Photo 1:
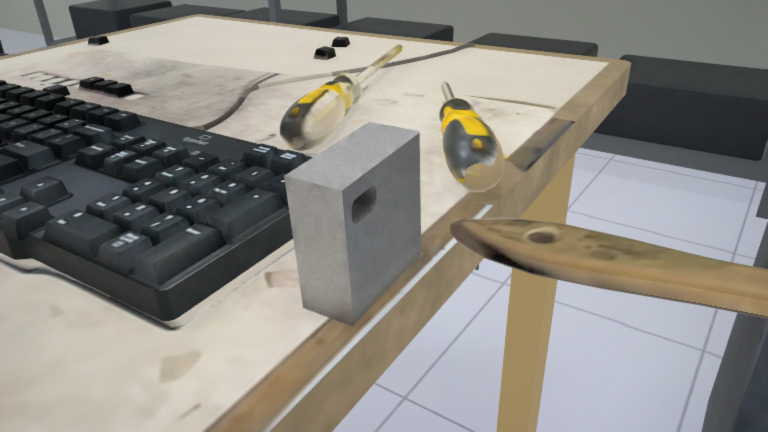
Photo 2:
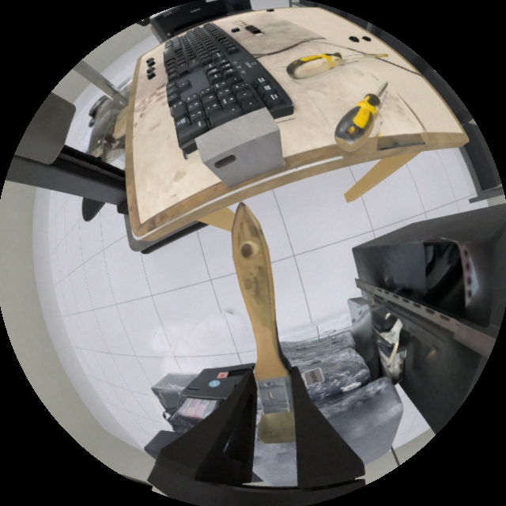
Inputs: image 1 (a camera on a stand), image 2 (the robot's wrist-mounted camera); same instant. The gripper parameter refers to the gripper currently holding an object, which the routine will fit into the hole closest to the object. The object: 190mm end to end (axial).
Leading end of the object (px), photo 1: (452, 228)
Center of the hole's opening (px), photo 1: (364, 204)
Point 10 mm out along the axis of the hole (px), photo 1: (388, 210)
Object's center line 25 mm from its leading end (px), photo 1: (519, 241)
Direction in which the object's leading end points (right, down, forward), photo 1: [-0.76, -0.14, 0.63]
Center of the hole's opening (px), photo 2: (225, 161)
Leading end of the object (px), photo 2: (241, 202)
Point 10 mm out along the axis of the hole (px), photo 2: (229, 172)
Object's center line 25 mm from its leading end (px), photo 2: (248, 238)
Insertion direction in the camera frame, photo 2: [-0.35, -0.94, 0.04]
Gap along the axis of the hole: 35 mm
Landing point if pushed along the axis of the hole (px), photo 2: (225, 161)
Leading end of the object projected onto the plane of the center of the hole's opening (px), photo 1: (364, 205)
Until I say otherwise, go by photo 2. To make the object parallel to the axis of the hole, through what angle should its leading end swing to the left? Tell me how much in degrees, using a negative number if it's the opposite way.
9
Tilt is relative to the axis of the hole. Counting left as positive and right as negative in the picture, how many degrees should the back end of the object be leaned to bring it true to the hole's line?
-9°
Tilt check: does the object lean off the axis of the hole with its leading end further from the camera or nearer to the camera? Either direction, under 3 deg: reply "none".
Further
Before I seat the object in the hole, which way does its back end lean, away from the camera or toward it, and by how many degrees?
Toward the camera, by 8 degrees.
